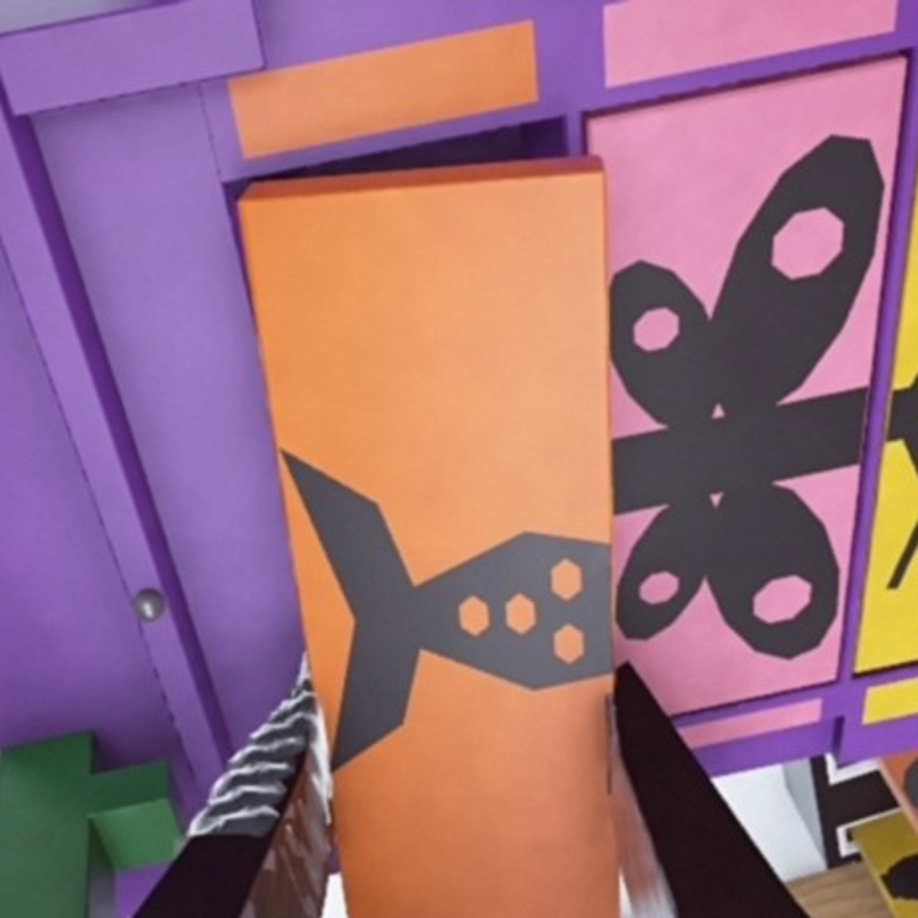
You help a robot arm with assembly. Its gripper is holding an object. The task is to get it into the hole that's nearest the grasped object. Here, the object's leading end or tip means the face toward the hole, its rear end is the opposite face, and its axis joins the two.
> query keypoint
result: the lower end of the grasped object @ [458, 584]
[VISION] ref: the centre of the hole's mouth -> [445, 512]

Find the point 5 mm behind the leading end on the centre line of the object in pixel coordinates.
[456, 607]

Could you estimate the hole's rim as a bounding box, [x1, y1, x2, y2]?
[219, 113, 599, 787]

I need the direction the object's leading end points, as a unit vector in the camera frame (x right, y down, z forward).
[0.08, -0.49, 0.87]

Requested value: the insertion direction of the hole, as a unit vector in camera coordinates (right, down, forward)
[-0.16, -0.63, 0.76]

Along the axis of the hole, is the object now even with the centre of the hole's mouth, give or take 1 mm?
No

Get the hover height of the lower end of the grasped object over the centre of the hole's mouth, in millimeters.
17.1

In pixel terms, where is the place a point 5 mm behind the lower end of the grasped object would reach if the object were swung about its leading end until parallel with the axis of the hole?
[467, 613]

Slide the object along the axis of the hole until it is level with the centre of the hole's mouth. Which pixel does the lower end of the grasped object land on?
[431, 495]

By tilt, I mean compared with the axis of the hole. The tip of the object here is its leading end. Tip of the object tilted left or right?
Right

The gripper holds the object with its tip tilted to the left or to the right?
The tip is tilted to the right.

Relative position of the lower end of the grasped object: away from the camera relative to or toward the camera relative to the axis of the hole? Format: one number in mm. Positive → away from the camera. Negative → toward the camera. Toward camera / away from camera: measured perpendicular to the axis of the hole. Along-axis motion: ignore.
-3.2

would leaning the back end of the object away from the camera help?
yes

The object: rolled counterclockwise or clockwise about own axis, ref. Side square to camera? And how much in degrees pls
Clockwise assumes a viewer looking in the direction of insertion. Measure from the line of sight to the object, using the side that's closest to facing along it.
8° counterclockwise

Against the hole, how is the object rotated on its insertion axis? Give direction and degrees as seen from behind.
Clockwise 3°

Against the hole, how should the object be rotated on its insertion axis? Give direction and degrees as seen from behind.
Anticlockwise 3°

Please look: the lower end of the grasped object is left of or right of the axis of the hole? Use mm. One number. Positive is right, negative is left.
-1.1

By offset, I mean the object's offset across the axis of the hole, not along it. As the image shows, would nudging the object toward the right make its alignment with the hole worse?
No
